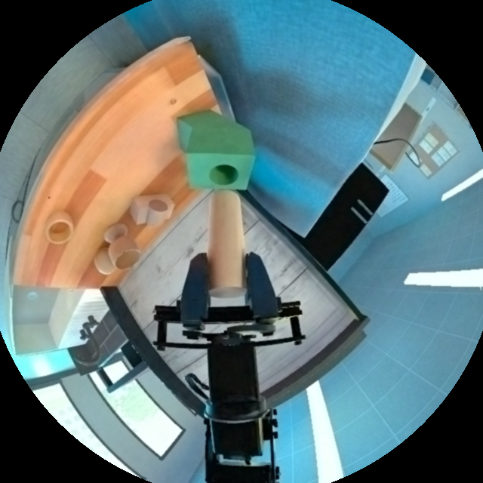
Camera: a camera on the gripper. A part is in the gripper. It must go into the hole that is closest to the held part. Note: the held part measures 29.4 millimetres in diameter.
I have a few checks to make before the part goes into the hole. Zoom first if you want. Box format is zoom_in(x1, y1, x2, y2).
zoom_in(150, 120, 360, 330)
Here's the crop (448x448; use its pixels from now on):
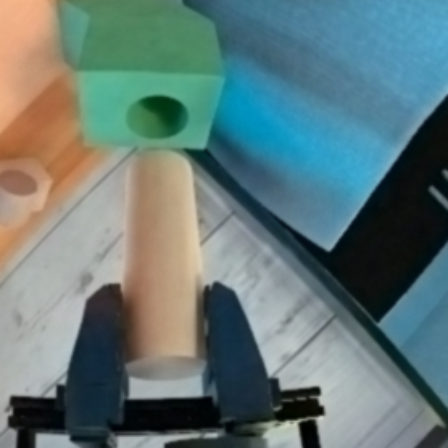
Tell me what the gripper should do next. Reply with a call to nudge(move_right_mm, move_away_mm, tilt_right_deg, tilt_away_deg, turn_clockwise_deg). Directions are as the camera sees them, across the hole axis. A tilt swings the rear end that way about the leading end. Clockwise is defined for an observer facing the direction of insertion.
nudge(-0.6, -8.2, 0, 9, 0)
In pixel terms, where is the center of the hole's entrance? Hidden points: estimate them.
(157, 118)
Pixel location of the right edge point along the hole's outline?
(189, 118)
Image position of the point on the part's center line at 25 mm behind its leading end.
(160, 216)
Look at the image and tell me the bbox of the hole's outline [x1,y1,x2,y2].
[125, 95, 188, 139]
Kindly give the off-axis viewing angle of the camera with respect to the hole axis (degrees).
45
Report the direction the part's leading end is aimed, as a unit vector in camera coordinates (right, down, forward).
[-0.08, -0.84, 0.54]
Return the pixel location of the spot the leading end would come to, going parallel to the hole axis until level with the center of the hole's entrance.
(158, 129)
